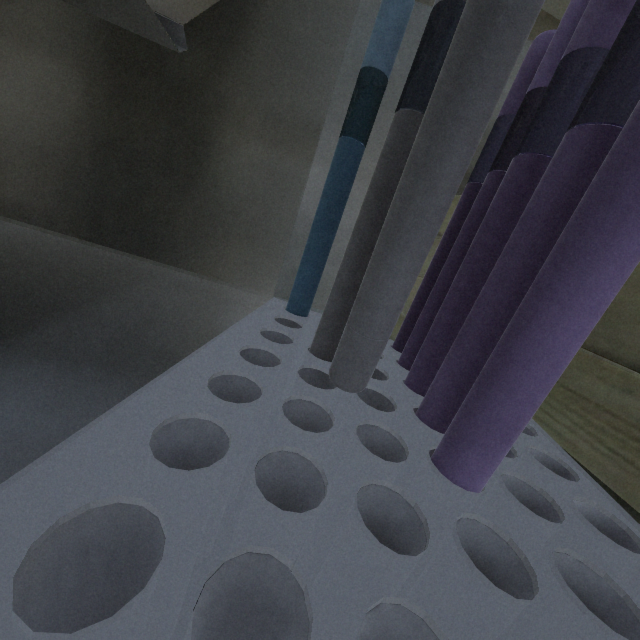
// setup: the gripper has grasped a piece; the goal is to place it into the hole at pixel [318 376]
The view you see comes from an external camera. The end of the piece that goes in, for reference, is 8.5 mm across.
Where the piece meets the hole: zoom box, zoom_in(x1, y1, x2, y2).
zoom_in(200, 250, 450, 500)
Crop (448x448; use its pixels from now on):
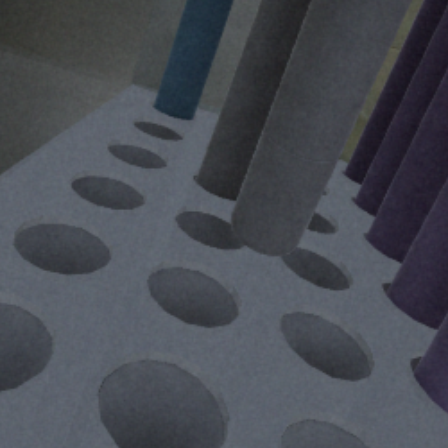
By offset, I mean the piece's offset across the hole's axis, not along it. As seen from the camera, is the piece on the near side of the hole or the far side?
near
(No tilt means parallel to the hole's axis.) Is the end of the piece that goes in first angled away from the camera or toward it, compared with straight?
away
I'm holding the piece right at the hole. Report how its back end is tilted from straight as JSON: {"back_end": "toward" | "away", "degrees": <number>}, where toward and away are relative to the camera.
{"back_end": "toward", "degrees": 8}
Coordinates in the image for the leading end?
(262, 236)
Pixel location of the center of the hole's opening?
(212, 226)
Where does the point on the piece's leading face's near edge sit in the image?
(255, 257)
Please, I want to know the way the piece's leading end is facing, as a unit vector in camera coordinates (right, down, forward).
[-0.28, 0.87, 0.41]
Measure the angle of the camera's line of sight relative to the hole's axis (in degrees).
62
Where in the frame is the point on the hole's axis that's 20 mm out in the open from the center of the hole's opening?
(268, 76)
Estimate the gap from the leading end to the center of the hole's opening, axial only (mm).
2.4
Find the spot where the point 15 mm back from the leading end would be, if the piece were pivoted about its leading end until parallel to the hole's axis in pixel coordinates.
(309, 120)
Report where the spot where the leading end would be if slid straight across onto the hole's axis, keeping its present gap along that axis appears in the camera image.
(218, 209)
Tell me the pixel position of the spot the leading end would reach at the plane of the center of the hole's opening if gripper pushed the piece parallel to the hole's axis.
(255, 252)
